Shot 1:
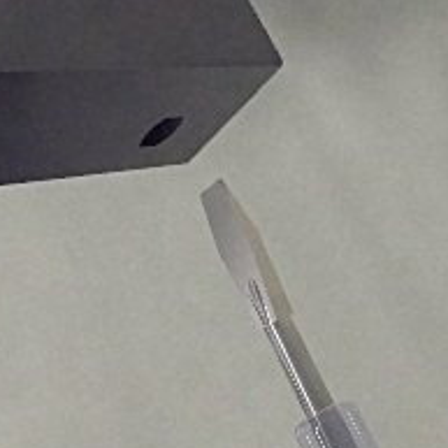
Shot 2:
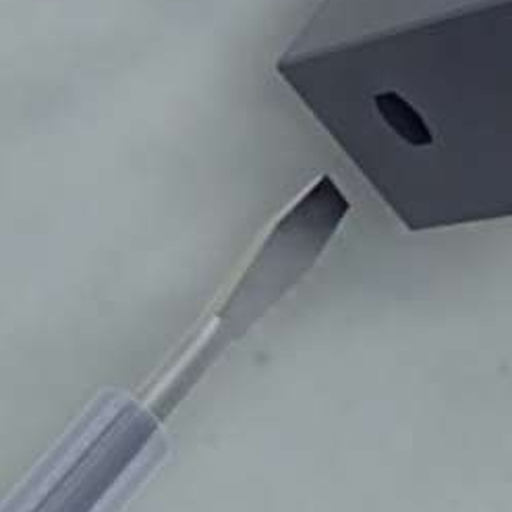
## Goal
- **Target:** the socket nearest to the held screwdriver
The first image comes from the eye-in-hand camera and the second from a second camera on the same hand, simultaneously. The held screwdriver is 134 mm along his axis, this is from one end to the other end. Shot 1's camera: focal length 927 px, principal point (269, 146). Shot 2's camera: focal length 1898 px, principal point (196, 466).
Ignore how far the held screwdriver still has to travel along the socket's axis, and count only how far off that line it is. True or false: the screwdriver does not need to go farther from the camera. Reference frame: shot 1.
True

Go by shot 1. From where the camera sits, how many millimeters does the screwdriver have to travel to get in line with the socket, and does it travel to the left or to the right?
1.9 mm, to the left

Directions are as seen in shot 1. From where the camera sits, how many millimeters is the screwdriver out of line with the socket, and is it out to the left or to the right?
1.9 mm, to the right

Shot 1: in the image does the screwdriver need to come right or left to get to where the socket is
left

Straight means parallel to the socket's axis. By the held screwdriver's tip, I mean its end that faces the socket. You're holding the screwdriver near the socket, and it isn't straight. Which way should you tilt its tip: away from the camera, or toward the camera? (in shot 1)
away
